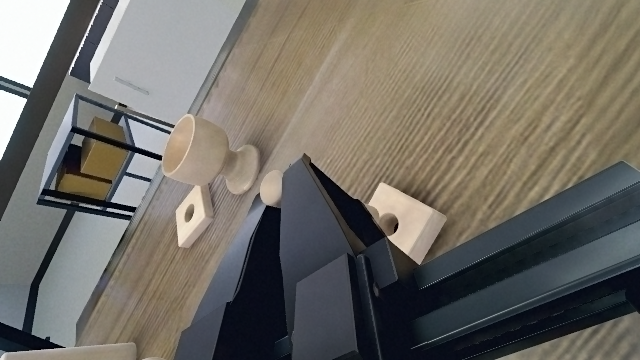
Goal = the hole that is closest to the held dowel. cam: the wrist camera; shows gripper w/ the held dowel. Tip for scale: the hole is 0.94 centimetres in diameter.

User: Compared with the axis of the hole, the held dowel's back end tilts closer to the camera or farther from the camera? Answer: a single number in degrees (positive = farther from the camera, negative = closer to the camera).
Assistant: -4
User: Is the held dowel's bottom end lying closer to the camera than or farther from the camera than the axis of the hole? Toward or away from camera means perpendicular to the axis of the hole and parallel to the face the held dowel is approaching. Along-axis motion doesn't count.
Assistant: Closer
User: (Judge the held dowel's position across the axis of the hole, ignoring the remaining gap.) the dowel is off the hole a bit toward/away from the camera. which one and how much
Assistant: toward, 4 mm
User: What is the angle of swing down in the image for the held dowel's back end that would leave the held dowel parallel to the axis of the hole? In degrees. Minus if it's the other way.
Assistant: -1
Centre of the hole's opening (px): [387, 224]
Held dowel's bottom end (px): [368, 217]
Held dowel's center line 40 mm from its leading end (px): [296, 194]
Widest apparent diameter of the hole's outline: 23 px
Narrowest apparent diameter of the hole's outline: 21 px
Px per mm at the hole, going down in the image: 2.3
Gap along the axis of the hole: 20 mm
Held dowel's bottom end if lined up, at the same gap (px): [360, 214]
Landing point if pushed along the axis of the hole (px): [395, 227]
